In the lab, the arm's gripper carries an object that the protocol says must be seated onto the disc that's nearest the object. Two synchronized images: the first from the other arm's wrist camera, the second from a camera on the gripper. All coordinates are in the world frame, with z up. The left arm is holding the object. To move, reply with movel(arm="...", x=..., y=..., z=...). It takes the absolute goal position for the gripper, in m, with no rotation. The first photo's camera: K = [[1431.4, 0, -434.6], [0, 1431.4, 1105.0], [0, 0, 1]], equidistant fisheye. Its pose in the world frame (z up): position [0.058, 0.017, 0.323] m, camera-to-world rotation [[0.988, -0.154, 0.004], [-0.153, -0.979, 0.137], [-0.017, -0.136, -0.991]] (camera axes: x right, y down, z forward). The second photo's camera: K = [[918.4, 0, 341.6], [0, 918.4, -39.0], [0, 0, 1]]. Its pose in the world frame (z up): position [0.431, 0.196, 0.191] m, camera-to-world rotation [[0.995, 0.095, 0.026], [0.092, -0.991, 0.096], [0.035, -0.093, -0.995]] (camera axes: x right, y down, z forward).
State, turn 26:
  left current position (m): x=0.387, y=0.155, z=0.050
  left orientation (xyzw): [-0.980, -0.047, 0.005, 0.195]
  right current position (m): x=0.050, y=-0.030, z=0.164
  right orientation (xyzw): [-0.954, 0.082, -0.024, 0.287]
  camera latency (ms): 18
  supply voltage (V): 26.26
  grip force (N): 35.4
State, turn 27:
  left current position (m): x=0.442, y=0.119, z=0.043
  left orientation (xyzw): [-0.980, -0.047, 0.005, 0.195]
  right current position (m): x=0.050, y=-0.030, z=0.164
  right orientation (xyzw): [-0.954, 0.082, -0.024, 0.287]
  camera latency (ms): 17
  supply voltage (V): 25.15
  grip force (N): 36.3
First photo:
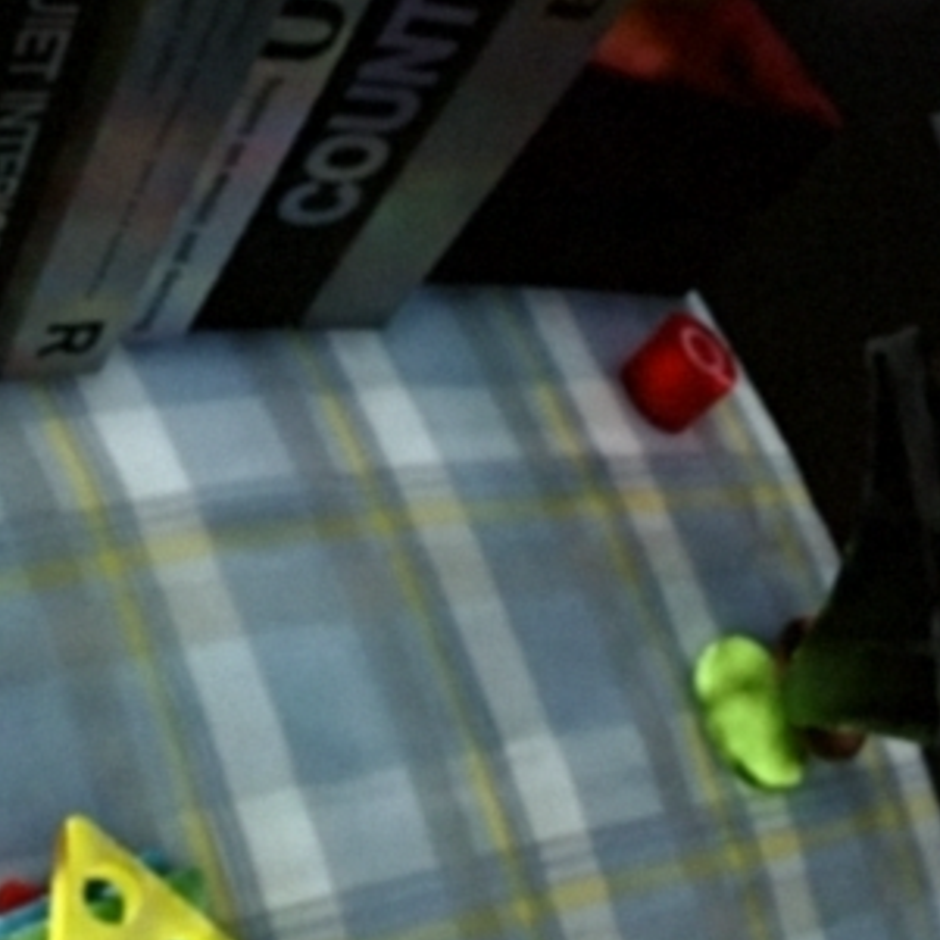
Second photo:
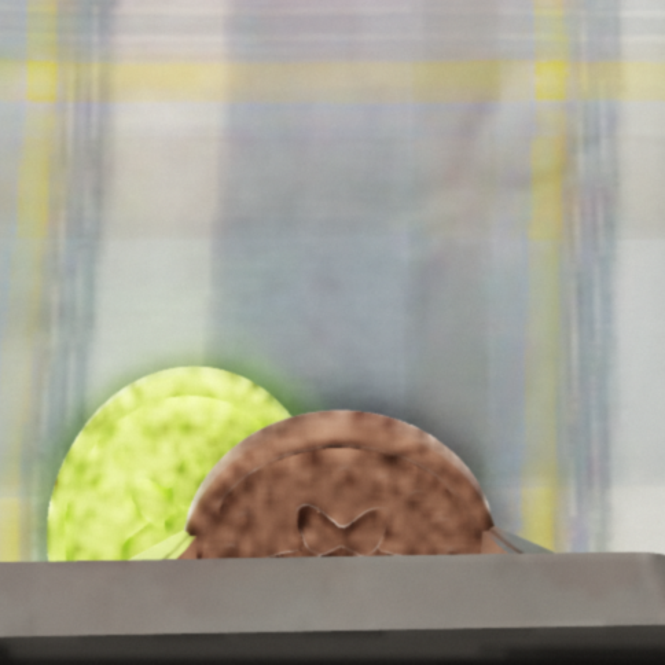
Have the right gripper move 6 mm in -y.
movel(arm="right", x=0.050, y=-0.036, z=0.164)
